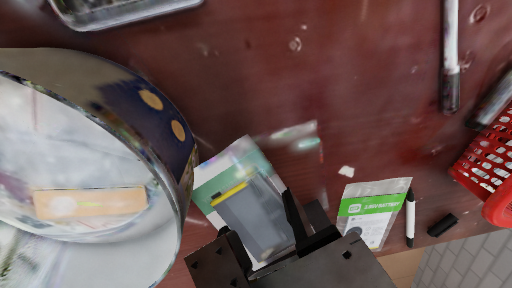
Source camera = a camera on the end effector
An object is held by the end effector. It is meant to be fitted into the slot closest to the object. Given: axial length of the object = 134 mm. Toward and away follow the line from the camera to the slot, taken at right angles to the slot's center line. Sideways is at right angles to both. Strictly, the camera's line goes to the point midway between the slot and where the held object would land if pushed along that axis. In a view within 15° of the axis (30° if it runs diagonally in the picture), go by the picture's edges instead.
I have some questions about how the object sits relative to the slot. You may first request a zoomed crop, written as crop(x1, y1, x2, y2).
crop(160, 68, 380, 288)
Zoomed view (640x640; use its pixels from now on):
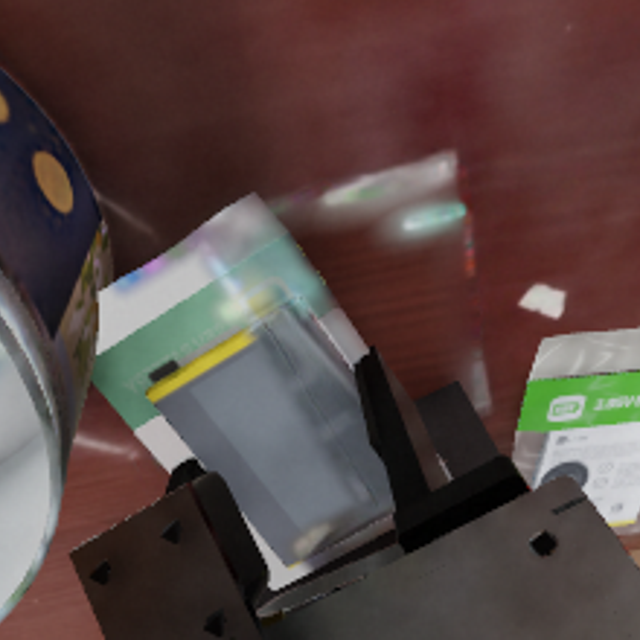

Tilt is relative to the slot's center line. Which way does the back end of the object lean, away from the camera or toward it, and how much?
Away from the camera, 15 degrees.

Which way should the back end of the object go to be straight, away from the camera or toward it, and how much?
Toward the camera, 15 degrees.

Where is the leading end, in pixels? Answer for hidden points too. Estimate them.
(367, 543)

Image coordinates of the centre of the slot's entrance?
(356, 570)

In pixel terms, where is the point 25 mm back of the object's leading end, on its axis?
(329, 496)

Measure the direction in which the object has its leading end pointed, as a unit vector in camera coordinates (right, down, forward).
[0.57, 0.80, 0.19]

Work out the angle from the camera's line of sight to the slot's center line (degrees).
35°

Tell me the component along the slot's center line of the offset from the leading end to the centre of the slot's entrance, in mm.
6 mm

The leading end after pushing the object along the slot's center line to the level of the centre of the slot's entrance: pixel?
(373, 552)

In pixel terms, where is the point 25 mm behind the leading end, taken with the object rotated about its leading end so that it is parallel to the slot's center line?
(338, 507)
